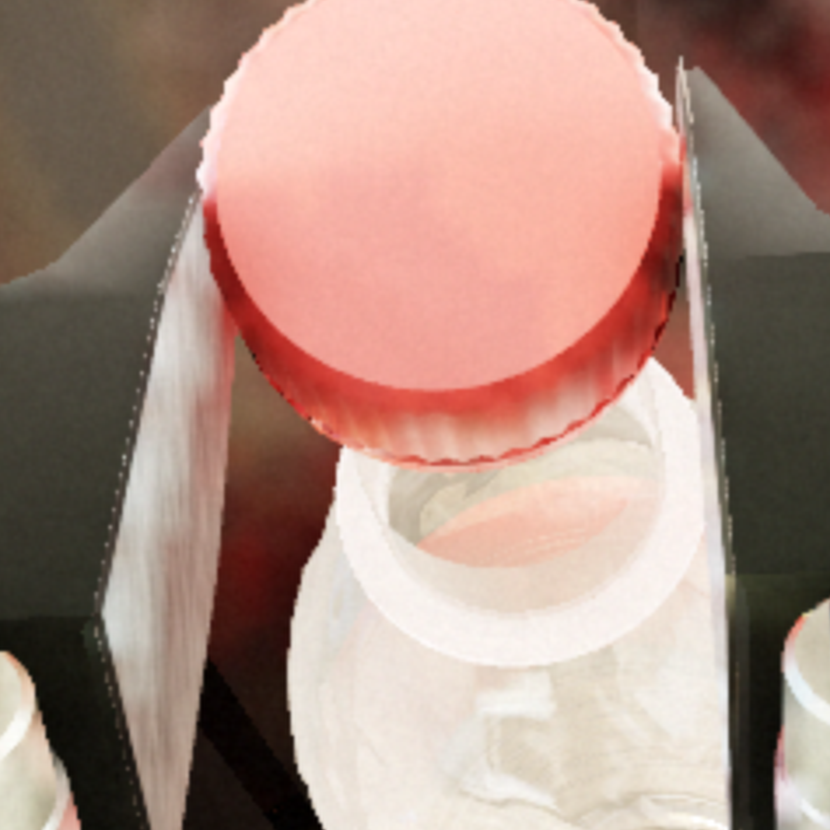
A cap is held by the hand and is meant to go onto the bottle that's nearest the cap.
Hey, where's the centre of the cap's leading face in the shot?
x=454, y=253

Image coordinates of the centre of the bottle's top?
x=519, y=479

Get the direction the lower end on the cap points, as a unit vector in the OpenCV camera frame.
[0.06, 0.32, 0.95]

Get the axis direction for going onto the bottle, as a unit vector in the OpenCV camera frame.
[0.14, 0.53, 0.83]

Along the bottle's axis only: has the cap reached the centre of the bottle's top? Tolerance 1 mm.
no

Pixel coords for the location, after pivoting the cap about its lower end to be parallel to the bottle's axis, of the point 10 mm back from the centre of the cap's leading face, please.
x=432, y=175

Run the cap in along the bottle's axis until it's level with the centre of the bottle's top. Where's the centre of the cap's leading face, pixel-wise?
x=532, y=518

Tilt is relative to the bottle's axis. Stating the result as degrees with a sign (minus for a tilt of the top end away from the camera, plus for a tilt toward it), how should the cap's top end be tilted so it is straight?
-15°

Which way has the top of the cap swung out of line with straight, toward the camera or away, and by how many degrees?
Toward the camera, 15°

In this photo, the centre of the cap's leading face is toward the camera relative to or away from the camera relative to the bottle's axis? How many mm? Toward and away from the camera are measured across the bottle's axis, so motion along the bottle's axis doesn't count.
toward, 3.8 mm

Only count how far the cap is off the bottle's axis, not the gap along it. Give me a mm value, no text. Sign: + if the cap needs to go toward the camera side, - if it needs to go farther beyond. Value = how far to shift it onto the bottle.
-3.8

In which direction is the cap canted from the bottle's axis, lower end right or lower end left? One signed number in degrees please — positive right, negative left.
-1
